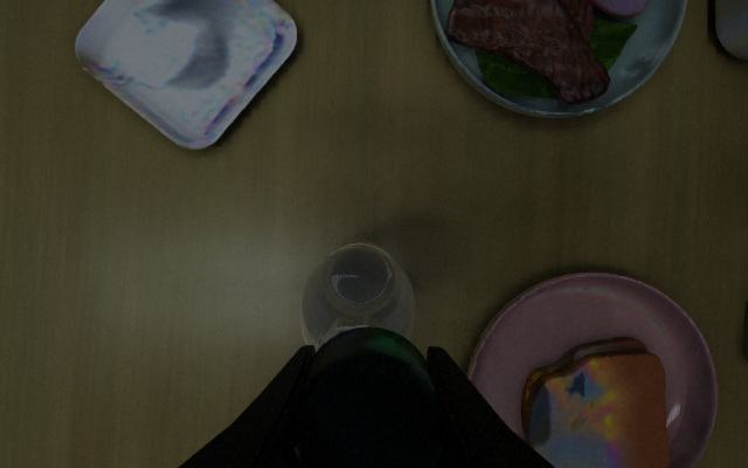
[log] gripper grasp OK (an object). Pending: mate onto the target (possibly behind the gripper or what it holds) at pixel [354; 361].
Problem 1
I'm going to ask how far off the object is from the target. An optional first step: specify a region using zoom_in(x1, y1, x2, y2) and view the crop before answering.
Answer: zoom_in(260, 218, 510, 468)
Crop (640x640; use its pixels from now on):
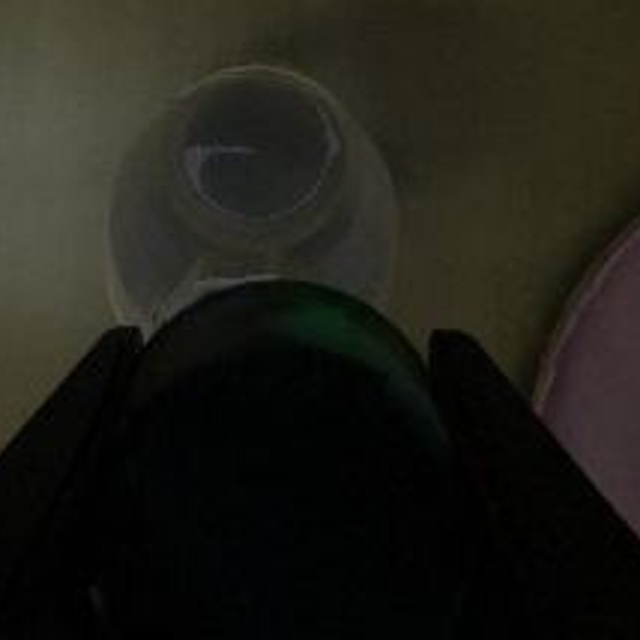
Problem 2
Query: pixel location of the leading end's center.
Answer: (278, 447)
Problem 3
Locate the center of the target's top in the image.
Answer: (242, 368)
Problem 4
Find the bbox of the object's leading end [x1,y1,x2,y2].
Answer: [109, 279, 446, 614]
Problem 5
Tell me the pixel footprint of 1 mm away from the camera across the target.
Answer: 7.9
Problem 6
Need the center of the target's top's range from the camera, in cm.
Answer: 13.2 cm
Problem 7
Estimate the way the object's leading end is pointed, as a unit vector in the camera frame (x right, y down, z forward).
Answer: [-0.02, -0.01, 1.00]
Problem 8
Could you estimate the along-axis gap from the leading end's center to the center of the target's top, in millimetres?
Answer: 32 mm
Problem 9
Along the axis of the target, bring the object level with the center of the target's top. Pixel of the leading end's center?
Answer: (274, 339)
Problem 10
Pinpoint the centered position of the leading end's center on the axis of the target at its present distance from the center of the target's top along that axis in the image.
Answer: (235, 486)
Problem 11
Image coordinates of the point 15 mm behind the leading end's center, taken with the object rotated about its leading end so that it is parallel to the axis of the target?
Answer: (281, 529)
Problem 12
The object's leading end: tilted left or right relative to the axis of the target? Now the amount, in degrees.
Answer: 0°
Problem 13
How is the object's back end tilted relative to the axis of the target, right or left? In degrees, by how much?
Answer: 0°
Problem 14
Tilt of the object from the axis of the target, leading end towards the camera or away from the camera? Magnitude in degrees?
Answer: Away, 1°
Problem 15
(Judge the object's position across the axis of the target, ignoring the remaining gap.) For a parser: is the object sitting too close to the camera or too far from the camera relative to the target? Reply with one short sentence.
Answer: It is too close to the camera.
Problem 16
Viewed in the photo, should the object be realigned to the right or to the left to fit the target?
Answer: Left
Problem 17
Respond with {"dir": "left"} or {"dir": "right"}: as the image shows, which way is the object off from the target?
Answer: {"dir": "right"}
